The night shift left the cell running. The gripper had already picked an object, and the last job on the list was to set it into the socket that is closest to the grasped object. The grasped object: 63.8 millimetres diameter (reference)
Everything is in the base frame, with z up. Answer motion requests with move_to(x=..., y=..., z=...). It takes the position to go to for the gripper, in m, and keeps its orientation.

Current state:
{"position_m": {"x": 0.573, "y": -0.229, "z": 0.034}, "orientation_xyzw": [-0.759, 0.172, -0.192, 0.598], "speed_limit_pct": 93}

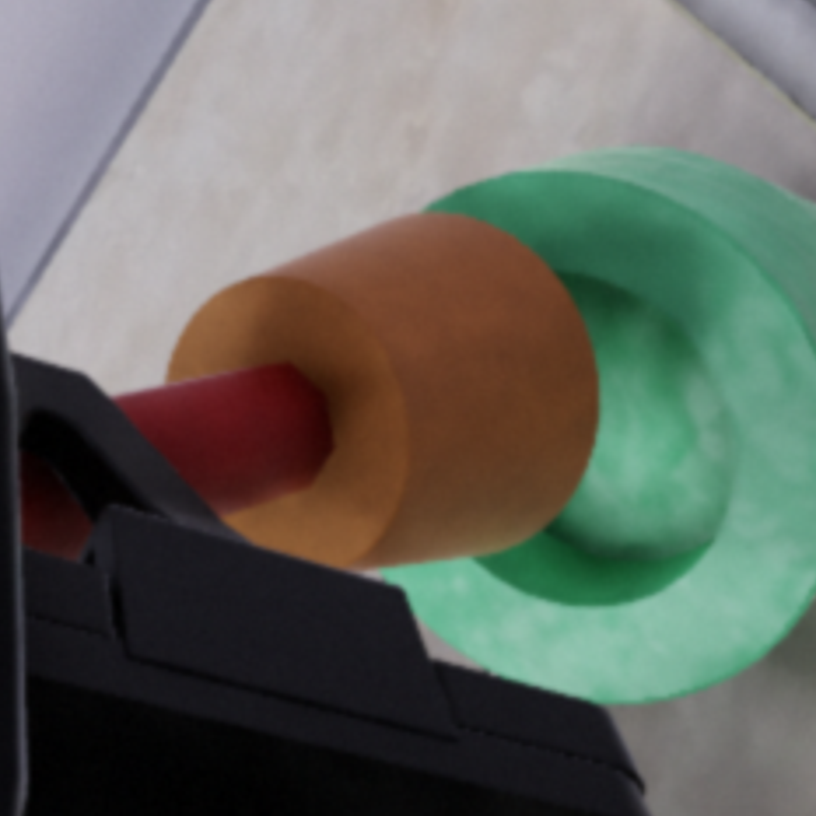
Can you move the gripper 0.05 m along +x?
move_to(x=0.623, y=-0.229, z=0.034)
